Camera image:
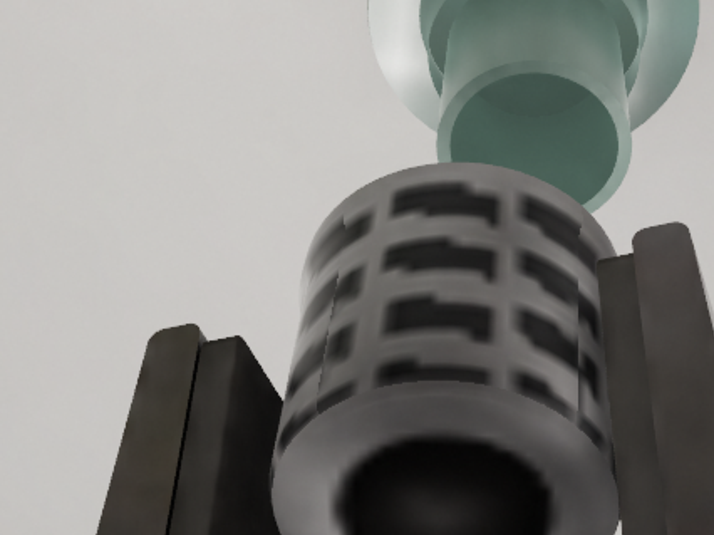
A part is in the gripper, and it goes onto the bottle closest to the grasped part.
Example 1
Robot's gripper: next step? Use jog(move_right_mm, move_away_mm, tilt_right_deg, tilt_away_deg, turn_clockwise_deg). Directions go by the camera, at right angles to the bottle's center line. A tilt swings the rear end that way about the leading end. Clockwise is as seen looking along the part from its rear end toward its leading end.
jog(6.2, 1.0, 1, -5, 0)
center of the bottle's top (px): (534, 147)
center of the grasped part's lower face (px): (463, 291)
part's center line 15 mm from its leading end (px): (452, 425)
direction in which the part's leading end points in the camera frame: [0.02, -0.49, 0.87]
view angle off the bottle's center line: 31°
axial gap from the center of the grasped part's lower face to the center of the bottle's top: 25.7 mm
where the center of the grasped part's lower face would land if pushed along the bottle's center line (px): (473, 137)
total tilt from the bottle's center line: 5°
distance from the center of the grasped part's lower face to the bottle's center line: 6.3 mm
